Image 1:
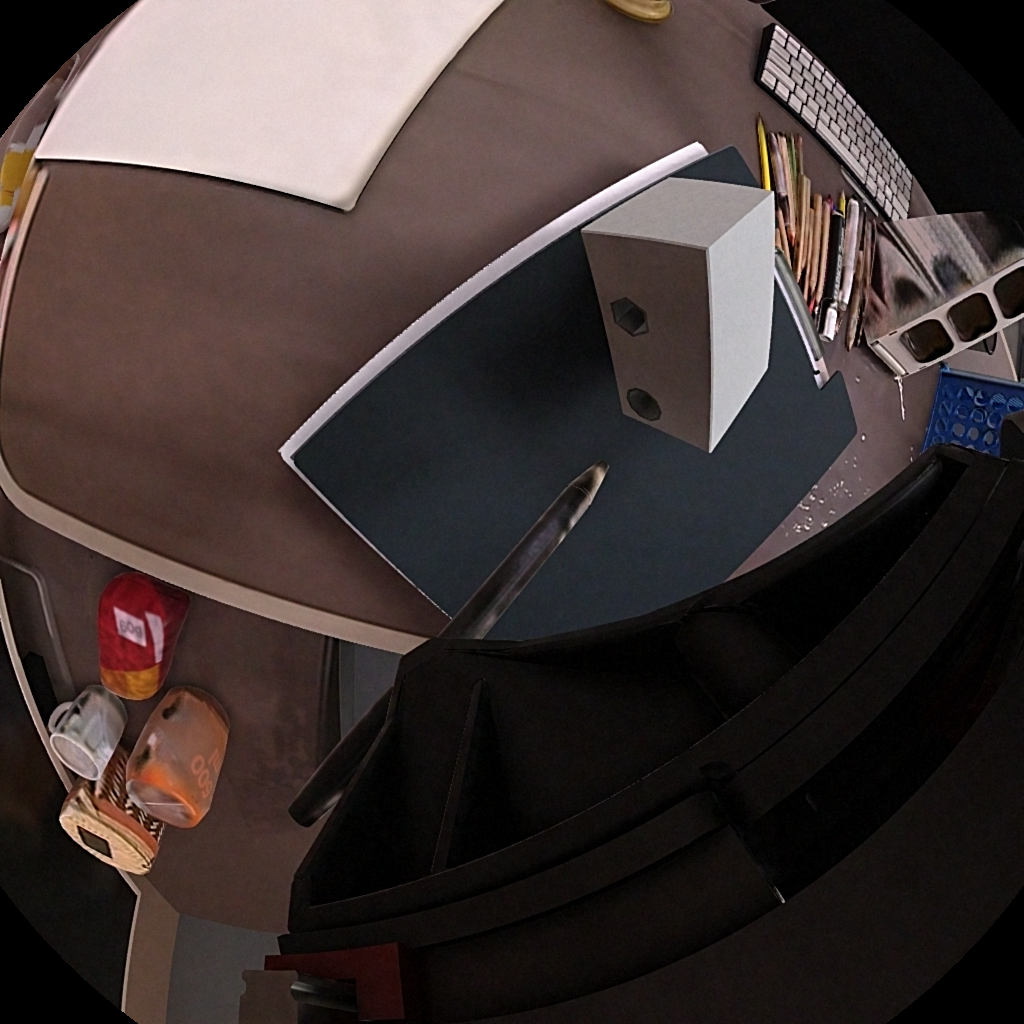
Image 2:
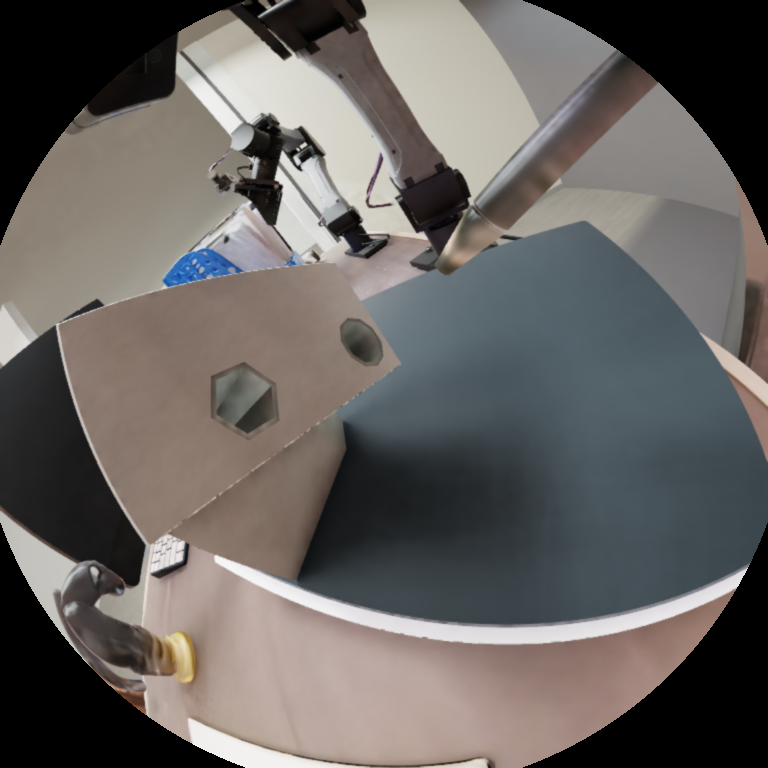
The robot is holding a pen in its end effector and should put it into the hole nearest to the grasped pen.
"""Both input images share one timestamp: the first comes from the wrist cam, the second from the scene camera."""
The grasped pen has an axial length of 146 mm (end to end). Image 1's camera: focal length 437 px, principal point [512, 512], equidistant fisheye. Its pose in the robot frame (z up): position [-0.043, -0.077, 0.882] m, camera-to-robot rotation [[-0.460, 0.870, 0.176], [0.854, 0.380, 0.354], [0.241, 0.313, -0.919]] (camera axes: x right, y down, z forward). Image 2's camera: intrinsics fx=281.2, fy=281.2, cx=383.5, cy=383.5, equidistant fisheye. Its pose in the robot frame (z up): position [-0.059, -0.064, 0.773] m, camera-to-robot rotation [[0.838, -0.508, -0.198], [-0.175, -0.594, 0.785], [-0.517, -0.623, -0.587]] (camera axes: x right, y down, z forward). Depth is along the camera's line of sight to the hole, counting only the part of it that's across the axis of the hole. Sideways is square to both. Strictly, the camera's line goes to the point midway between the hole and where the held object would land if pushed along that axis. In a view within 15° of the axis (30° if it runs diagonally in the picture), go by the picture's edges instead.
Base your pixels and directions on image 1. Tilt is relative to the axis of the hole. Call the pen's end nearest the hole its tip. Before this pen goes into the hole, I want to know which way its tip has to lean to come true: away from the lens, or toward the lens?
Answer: Toward the lens
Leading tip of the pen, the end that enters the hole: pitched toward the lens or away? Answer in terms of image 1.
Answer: Away
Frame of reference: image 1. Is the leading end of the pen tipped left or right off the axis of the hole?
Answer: left
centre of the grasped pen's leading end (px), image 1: [604, 463]
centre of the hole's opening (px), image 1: [643, 404]
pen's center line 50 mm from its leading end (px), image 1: [520, 565]
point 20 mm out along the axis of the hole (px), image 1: [613, 438]
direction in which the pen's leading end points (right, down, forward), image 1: [0.60, -0.65, 0.46]
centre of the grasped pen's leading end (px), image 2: [441, 270]
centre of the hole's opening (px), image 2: [362, 341]
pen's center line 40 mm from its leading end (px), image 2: [557, 143]
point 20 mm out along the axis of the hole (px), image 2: [414, 302]
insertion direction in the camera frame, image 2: [-0.68, 0.39, 0.62]
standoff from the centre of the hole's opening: 30.0 mm
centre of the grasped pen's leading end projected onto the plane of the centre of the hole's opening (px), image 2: [360, 331]
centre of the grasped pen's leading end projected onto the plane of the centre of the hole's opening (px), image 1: [650, 410]
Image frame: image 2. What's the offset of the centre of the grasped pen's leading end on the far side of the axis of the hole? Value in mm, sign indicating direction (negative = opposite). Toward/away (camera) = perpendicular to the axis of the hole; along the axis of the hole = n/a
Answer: 2.2
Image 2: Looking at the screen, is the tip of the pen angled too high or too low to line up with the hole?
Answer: Too low
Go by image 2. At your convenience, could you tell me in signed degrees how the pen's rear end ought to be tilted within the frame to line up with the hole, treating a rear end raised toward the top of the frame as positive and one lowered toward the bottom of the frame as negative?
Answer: -11°
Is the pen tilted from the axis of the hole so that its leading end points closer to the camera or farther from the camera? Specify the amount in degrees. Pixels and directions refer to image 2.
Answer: farther, 11°
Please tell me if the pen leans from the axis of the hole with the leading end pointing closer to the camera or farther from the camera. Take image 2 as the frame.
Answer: farther
